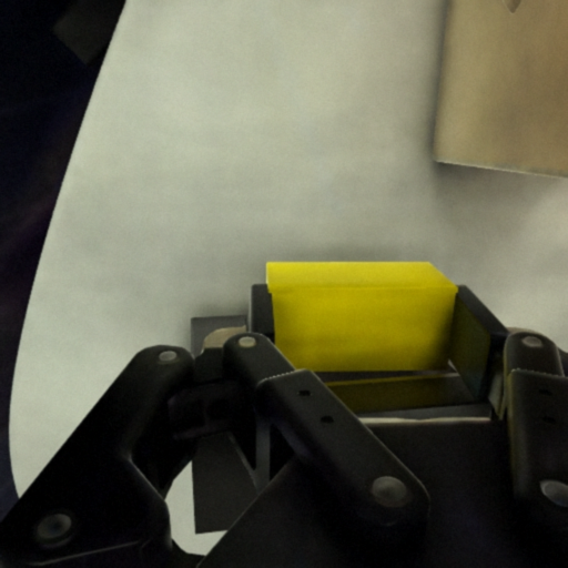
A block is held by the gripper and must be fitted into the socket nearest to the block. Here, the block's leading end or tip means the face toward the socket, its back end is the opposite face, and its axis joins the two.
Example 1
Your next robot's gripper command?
Turn the block 6.7° counterclockwise, as seen from its back end. Then push it straight in.
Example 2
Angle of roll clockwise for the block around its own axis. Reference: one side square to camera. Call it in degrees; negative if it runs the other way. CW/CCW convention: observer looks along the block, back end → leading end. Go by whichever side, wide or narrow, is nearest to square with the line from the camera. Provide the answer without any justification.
-11.6
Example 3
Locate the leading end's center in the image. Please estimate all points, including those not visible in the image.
(351, 352)
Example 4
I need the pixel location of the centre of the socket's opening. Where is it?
(351, 357)
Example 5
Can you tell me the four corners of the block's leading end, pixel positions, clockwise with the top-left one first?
(266, 335), (421, 334), (448, 370), (267, 373)
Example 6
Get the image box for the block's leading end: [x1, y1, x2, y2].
[266, 334, 448, 373]
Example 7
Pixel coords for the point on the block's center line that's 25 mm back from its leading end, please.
(355, 285)
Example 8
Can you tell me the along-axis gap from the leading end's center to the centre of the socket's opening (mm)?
2.0 mm
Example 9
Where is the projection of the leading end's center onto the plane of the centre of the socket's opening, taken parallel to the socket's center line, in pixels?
(350, 357)
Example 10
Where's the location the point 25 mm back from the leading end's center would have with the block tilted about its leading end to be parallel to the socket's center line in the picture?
(354, 284)
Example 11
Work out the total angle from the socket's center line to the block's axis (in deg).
2.1°
